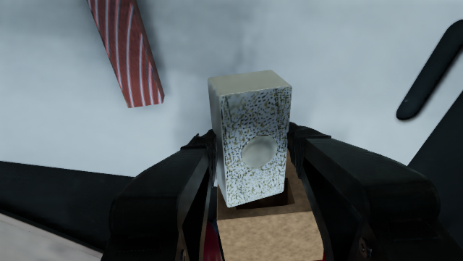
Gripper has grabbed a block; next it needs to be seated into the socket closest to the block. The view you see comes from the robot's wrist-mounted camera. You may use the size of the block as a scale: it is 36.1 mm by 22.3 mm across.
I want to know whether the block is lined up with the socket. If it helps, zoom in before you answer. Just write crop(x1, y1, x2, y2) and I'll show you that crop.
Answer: crop(130, 31, 360, 261)
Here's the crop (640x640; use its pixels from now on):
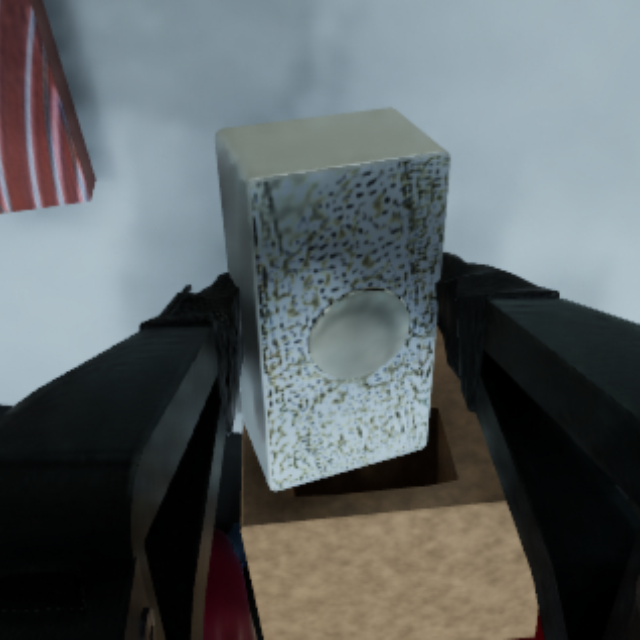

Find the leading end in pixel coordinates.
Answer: (332, 436)

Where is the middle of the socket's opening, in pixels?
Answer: (366, 451)

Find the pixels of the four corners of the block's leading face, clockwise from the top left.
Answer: (243, 424), (386, 386), (427, 449), (270, 494)

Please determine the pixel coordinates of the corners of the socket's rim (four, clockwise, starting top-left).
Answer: (283, 423), (437, 407), (459, 482), (287, 499)

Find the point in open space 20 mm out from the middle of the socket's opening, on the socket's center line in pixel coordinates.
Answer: (361, 384)

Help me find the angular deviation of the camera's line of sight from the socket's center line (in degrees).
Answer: 43.5°

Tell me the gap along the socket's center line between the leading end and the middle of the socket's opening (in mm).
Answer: 4.6 mm

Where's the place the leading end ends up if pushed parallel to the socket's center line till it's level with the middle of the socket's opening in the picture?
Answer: (334, 450)

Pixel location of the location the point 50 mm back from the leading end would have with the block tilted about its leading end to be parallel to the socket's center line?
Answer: (313, 246)

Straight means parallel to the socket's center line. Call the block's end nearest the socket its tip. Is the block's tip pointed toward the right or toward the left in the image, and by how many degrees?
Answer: Toward the left, 3.6°

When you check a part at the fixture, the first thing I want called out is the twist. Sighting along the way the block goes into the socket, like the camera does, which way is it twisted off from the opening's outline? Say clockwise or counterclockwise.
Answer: counterclockwise

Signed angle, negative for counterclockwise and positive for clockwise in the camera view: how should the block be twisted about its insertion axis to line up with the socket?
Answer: 16.2°

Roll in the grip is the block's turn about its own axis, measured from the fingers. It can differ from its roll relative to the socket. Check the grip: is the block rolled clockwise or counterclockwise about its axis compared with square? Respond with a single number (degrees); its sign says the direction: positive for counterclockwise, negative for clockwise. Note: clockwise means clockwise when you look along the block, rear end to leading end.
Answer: 16.6

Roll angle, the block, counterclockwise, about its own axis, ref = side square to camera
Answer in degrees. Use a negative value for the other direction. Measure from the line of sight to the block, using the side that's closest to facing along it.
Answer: 20.5
